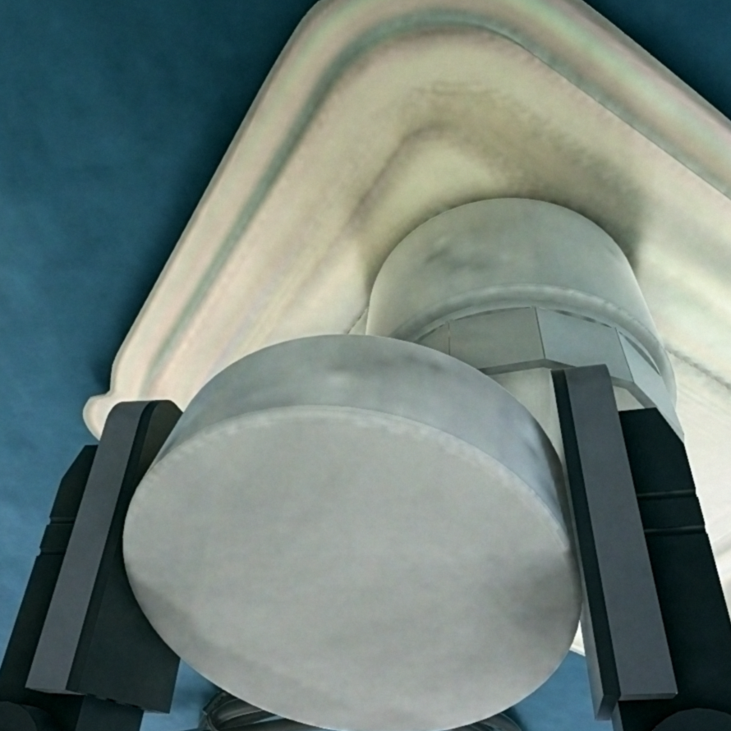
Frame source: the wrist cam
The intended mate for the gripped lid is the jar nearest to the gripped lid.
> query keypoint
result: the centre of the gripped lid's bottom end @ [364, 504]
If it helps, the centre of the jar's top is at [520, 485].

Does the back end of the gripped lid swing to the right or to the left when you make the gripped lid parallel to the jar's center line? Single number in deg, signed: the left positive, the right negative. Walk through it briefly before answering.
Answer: Leading end at [364, 504]
10 mm back along its center line: [352, 560]
If it were straight, that would be at [358, 567]
The difference has a component of 5.3 px to the left
At about 8.03 px/mm, that's 5.3 / 8.03 = 0.7 mm
Its back end leans asin(0.7 / 10) = 4° that way, so its leading end points to the right
=> -4

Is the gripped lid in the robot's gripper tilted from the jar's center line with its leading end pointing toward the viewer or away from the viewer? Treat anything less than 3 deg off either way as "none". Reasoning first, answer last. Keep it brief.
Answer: If it were straight, the gripped lid would be seen about 50° from end-on
It's seen about 44° from end-on
Its back end leans 50 - 44 = 6° toward the viewer, so its leading end points away from the viewer
=> Away

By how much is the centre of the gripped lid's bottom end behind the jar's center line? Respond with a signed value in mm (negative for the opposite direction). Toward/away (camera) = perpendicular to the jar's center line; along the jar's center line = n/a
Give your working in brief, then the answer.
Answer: Leading end at [364, 504], jar at [520, 485]
Gap along the axis ≈ 9.4 mm
Pushed straight on, it lands at [368, 453]
Its miss has a component of 32.3 px toward the viewer
Scale that way ≈ 4.71 px/mm
Offset = 32.3 / 4.71 = 6.9 mm
=> -6.9

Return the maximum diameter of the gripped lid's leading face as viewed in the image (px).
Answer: 401

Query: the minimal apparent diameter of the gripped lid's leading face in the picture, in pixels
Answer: 298

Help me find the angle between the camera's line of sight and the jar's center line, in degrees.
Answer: 49
